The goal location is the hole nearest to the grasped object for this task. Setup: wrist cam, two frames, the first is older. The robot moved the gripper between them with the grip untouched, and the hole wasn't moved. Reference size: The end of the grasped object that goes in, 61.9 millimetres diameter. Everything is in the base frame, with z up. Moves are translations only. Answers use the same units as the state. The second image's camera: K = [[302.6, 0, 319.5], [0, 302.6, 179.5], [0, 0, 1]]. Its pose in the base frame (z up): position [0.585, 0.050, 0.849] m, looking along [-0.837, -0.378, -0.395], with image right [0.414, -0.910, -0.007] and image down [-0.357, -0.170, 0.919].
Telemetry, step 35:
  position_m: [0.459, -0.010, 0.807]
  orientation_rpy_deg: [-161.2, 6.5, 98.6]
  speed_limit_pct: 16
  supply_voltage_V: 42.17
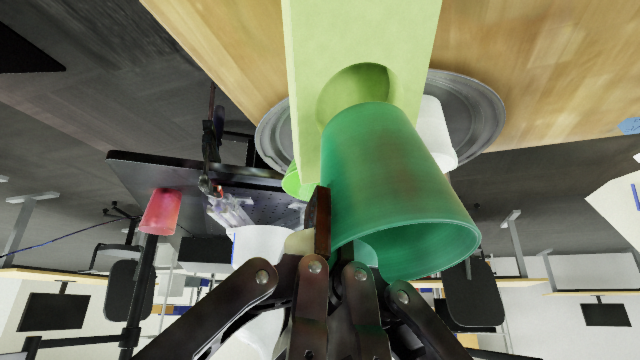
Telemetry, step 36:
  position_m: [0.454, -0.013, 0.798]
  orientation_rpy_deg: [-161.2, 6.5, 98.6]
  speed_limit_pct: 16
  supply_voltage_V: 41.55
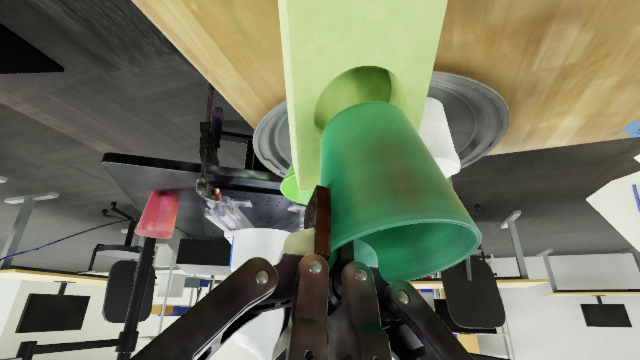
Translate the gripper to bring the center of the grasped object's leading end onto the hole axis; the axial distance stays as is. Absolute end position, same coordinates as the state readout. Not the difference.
[0.461, -0.011, 0.794]
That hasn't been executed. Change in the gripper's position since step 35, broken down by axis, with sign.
[-0.005, -0.003, -0.009]
